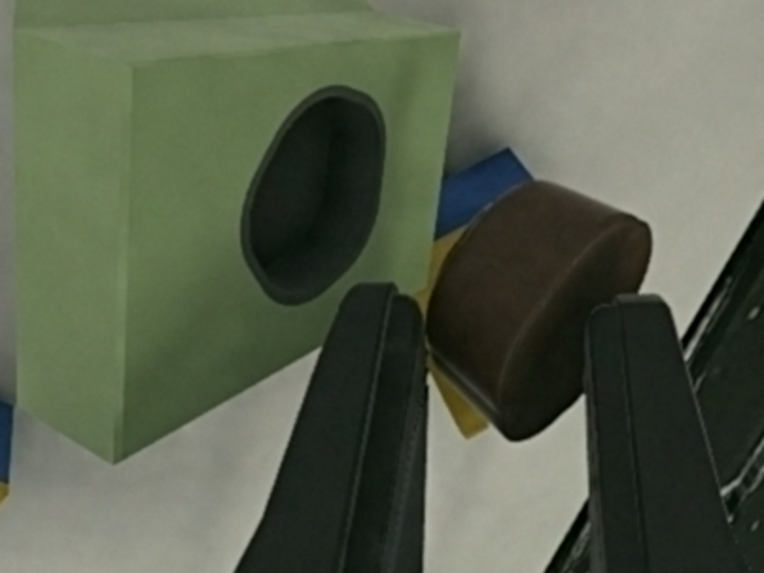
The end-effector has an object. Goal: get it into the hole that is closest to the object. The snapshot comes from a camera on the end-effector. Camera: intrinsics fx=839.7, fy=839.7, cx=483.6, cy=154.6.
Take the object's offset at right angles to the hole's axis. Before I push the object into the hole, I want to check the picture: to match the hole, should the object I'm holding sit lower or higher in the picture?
higher
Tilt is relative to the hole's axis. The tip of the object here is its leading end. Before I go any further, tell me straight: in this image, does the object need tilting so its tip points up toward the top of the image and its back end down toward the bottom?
No
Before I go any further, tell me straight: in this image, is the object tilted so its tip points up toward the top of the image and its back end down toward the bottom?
Yes
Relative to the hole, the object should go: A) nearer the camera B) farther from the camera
B
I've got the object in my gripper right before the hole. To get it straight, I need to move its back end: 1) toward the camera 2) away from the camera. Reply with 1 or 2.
2
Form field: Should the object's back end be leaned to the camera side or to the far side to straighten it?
The back end should be leaned 5° to the far side.
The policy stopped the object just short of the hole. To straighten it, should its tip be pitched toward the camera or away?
Its tip should be pitched toward the camera.
